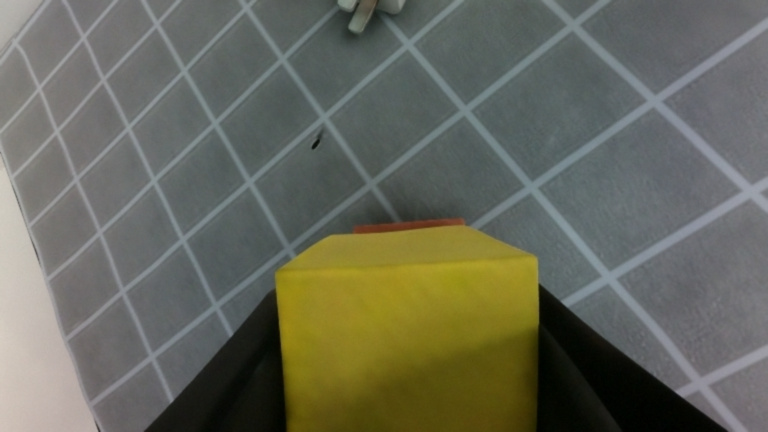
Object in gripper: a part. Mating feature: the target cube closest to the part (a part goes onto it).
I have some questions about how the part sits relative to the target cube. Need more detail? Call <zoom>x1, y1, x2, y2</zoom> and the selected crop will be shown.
<zoom>270, 112, 590, 432</zoom>
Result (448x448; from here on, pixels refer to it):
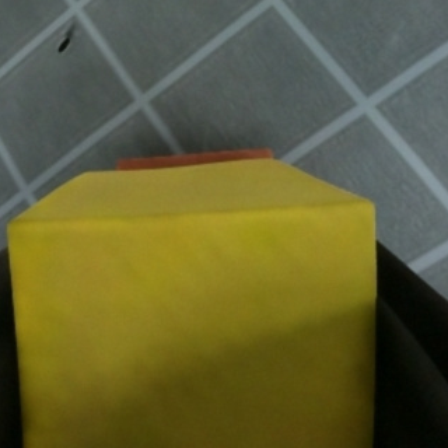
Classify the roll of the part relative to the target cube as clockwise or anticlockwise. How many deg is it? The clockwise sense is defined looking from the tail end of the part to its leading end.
clockwise, 2°
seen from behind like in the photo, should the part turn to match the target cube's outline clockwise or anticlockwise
anticlockwise
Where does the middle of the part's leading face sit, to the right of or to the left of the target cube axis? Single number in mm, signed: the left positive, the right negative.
-0.5
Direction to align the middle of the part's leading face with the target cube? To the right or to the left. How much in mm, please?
left, 0.5 mm
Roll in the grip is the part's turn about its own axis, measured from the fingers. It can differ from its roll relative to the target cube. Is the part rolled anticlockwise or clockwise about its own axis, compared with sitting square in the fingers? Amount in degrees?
clockwise, 1°
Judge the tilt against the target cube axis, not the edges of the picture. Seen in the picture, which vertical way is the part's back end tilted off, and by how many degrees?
Down, 8°
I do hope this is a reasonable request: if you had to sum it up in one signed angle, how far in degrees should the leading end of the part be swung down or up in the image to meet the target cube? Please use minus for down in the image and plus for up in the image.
-8°
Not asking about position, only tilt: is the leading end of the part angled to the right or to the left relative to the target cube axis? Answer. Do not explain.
left
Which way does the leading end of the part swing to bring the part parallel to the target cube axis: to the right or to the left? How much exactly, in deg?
right, 13°
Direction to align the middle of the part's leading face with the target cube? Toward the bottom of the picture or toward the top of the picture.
up
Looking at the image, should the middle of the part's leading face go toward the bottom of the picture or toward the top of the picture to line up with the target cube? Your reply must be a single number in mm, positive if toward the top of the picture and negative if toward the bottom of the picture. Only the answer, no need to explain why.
2.1
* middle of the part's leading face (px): [181, 259]
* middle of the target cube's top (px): [186, 242]
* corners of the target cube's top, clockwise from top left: [98, 160], [272, 146], [289, 338], [106, 331]
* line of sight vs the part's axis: 19°
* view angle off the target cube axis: 15°
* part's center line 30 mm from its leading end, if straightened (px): [122, 313]
